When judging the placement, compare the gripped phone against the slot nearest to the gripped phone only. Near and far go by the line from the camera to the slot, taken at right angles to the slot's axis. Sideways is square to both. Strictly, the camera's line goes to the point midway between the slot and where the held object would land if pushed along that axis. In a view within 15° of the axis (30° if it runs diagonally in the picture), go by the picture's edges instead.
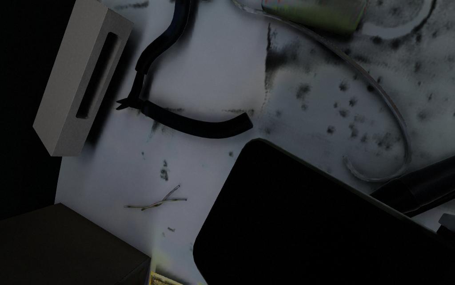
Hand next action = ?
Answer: Swing the gripped phone's tail end 17° away from the viewer, pivoting on its leading end. Turn it 3° anticlockwise, as seen from its tail end. Move the gripped phone 0.20 cm toward the viewer. Then push it straight in.

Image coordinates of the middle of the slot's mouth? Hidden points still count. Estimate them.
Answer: [98, 78]

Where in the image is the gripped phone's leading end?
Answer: [223, 195]

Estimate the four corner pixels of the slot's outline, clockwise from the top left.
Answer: [109, 30], [122, 37], [89, 119], [74, 117]

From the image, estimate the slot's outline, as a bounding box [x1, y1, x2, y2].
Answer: [74, 30, 122, 119]

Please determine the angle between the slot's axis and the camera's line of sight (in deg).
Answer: 32

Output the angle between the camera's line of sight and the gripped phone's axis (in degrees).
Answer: 54

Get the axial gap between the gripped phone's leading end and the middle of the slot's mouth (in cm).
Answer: 15.43
